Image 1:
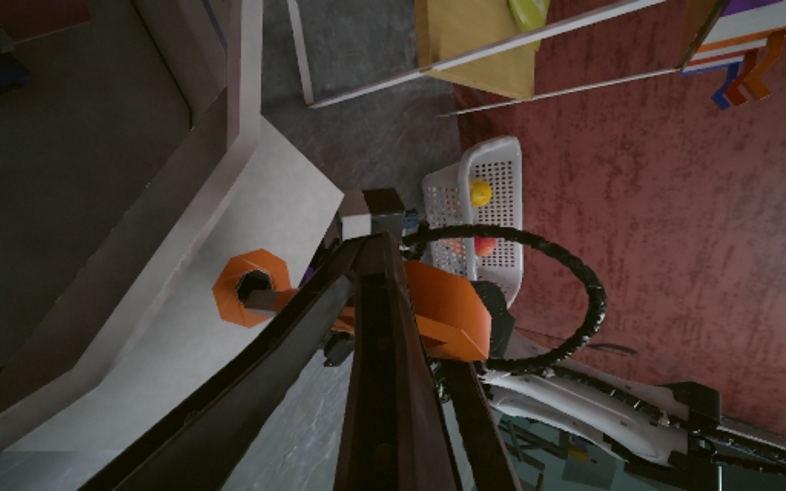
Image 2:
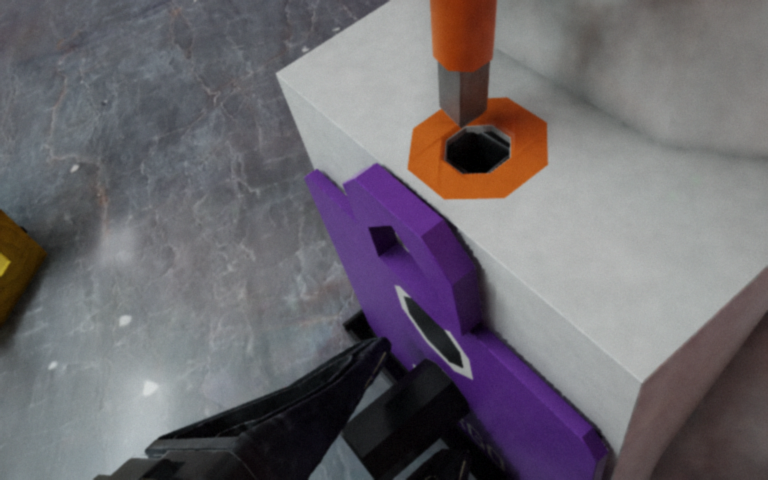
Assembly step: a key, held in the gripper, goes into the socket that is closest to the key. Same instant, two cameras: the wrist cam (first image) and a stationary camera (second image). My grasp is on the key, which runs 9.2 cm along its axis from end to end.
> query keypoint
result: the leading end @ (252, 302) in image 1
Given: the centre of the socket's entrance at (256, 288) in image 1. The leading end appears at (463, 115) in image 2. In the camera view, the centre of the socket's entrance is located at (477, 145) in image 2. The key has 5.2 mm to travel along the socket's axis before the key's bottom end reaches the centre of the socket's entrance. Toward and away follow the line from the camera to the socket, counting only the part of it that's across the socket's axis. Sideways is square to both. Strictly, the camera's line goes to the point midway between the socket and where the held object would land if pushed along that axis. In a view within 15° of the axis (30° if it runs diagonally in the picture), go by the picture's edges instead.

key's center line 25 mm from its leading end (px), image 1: (293, 306)
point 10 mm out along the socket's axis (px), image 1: (268, 292)
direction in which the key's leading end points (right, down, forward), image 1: [-0.85, 0.05, 0.52]
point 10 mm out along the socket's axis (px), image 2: (474, 114)
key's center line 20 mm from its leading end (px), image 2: (463, 56)
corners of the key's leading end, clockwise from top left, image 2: (442, 113), (465, 98), (483, 116), (460, 132)
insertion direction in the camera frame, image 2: [0.19, 0.58, 0.79]
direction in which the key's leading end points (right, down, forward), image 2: [0.10, 0.44, 0.89]
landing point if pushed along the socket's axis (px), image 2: (465, 131)
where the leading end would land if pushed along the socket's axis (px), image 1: (246, 299)

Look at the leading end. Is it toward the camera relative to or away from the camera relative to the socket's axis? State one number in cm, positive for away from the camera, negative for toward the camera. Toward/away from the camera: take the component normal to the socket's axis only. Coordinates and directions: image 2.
0.5

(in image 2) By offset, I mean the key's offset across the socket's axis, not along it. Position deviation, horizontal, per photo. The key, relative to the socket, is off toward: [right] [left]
Left

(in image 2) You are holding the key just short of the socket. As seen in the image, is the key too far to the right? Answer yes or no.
No

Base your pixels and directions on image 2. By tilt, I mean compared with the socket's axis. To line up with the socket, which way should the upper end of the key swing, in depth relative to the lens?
Away from the lens

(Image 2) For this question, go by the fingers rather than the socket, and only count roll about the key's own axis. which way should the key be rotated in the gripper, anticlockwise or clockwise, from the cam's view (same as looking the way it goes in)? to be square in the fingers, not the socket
clockwise

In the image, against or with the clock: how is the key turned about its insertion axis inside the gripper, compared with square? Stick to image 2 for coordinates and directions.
against the clock

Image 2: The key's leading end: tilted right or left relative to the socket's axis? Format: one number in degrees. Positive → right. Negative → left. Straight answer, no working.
-5

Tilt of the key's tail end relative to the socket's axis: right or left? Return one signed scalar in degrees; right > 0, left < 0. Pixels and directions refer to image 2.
5

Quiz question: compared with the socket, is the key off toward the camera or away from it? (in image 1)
Toward it

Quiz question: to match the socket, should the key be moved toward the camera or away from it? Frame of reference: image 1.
Away from it

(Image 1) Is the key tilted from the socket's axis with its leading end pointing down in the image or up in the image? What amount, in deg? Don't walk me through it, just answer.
11° down
